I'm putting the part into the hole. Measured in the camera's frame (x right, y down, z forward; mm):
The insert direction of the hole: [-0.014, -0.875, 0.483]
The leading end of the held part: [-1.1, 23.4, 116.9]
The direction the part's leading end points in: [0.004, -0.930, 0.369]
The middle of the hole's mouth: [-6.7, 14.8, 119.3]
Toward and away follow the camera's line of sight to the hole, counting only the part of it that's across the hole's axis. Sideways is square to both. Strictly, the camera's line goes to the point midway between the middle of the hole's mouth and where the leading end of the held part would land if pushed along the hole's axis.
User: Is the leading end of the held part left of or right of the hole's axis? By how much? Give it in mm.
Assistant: right, 5.5 mm
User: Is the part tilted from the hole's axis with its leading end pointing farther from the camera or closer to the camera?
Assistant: closer
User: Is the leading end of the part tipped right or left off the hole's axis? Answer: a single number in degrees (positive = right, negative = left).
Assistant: 1
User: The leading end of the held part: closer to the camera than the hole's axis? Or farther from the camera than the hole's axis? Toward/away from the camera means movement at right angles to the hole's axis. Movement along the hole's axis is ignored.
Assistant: farther
